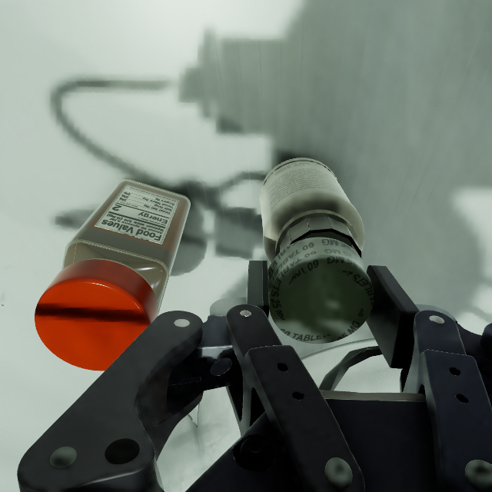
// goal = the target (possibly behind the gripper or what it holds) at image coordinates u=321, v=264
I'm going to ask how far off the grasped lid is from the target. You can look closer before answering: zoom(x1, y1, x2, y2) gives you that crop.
zoom(240, 160, 400, 320)
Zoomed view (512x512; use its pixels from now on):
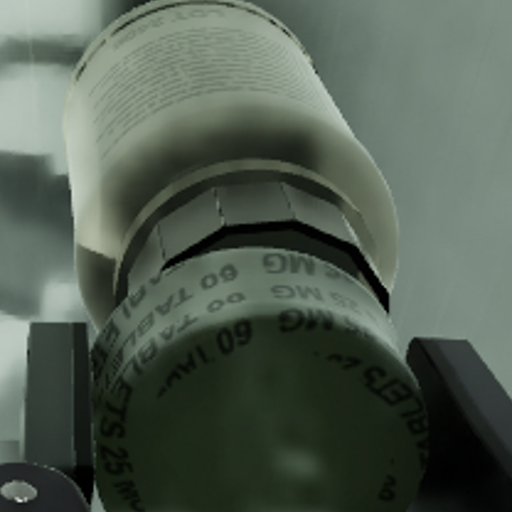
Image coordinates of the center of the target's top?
x=262, y=336
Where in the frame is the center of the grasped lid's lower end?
x=242, y=390
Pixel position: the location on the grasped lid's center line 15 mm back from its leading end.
x=261, y=460
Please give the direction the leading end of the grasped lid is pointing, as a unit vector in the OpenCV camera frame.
[0.00, -0.46, 0.89]
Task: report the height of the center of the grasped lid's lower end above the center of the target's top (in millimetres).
10 mm
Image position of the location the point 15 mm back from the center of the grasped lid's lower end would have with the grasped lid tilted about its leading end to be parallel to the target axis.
x=262, y=460
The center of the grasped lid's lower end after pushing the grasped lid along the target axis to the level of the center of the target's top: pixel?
x=230, y=348
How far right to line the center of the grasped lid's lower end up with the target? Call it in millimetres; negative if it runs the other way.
4
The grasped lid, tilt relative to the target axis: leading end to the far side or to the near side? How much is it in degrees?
0°
